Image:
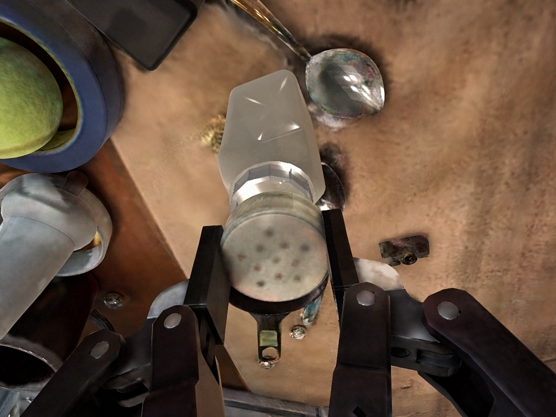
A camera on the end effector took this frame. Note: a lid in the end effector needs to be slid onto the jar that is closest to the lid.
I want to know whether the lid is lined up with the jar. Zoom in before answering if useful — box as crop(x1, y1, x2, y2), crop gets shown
crop(200, 170, 360, 330)
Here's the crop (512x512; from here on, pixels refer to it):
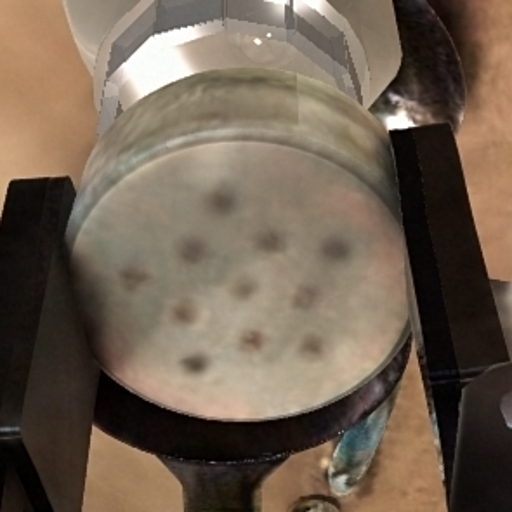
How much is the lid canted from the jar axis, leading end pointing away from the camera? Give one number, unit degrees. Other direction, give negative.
9
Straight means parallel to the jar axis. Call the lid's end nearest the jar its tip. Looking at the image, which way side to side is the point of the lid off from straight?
Right
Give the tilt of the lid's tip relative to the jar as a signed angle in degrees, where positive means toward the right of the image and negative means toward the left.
+2°
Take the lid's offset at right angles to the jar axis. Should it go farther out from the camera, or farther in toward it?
Farther in toward the camera, 0.7 mm.
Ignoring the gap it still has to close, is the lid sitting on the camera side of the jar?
No
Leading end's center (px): (245, 210)
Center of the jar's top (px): (230, 130)
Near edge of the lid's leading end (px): (247, 60)
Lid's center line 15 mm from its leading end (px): (241, 286)
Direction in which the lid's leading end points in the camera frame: [0.03, -0.50, 0.87]
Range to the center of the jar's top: 15.4 cm
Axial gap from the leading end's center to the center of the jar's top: 14.8 mm
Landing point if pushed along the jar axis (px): (245, 134)
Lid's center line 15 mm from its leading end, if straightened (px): (246, 301)
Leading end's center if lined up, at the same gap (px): (230, 206)
